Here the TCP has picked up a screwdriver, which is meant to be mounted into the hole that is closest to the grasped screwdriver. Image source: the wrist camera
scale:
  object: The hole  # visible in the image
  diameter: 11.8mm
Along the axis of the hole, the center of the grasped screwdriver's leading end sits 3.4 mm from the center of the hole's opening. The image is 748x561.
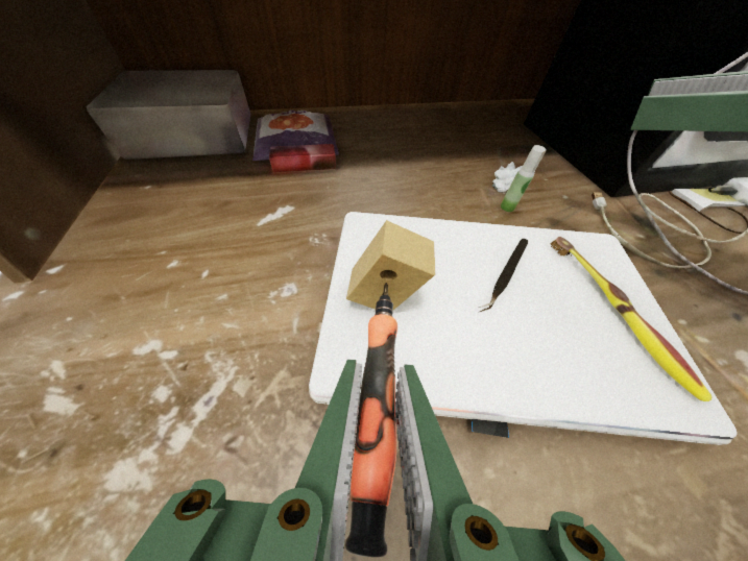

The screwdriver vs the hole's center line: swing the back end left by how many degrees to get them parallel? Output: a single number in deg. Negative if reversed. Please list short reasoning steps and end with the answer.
Leading end at [386, 282]
50 mm back along its center line: [381, 350]
If it were straight, that would be at [379, 353]
The difference has a component of 1.5 px right
At about 1.76 px/mm, that's 1.5 / 1.76 = 0.9 mm
Its back end leans asin(0.9 / 50) = 1° that way, so its leading end points left
Answer: 1
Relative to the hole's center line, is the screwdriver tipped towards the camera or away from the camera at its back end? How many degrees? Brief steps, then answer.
Leading end at [386, 282]
50 mm back along its center line: [381, 350]
If it were straight, that would be at [379, 353]
The difference has a component of 2.6 px towards the camera
At about 0.66 px/mm, that's 2.6 / 0.66 = 3.9 mm
Its back end leans asin(3.9 / 50) = 4° that way, so its leading end points away from the camera
Answer: towards, 4°
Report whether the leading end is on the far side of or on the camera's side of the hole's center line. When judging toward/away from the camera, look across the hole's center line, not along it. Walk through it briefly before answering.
Leading end at [386, 282], hole at [388, 275]
Gap along the axis ≈ 3.4 mm
Pushed straight in, it lands at [386, 278]
Its miss has a component of 3.8 px away from the camera
Scale that way ≈ 0.87 px/mm
Offset = 3.8 / 0.87 = 4.4 mm
Answer: far side
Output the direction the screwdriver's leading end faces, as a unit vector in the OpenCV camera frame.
[0.10, -0.74, 0.67]
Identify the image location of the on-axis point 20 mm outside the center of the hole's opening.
[386, 300]
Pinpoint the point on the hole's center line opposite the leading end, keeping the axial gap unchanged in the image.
[388, 279]
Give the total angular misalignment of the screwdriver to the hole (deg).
5°
